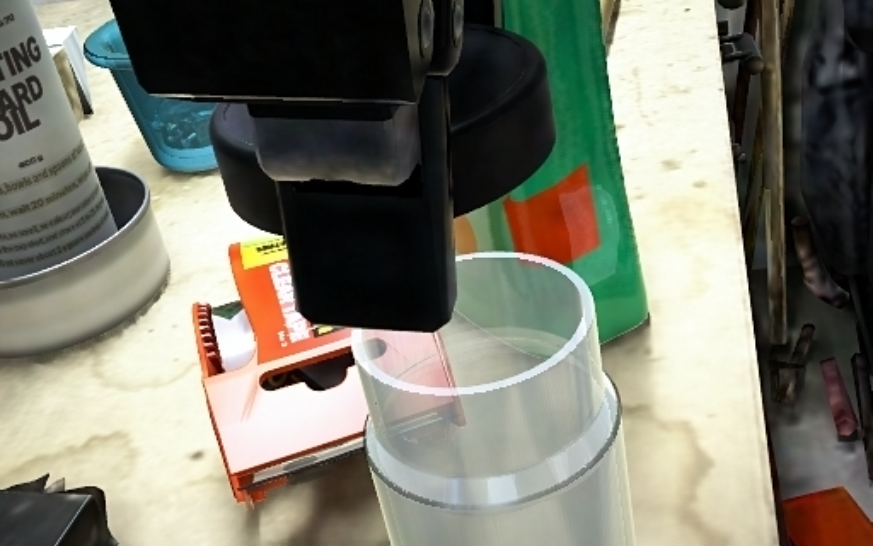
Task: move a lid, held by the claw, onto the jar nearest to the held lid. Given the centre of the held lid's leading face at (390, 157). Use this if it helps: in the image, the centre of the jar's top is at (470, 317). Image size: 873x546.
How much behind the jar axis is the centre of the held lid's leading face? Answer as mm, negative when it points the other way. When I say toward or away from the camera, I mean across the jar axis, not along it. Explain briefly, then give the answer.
Leading end at (390, 157), jar at (470, 317)
Gap along the axis ≈ 30.9 mm
Pushed straight on, it lands at (426, 321)
Its miss has a component of 5.2 px away from the viewer
Scale that way ≈ 3.34 px/mm
Offset = 5.2 / 3.34 = 1.6 mm
Final answer: 1.6

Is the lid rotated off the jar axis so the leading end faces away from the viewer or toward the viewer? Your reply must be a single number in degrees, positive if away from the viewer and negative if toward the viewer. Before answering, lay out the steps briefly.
Leading end at (390, 157)
10 mm back along its center line: (377, 96)
If it were straight, that would be at (377, 97)
The difference has a component of 0.5 px away from the viewer
At about 2.57 px/mm, that's 0.5 / 2.57 = 0.2 mm
Its rear end leans asin(0.2 / 10) = 1° that way, so its leading end points toward the viewer
Final answer: -1

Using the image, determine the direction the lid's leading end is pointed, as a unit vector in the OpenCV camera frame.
[0.18, 0.84, 0.51]

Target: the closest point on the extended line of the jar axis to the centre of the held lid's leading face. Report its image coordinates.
(438, 151)
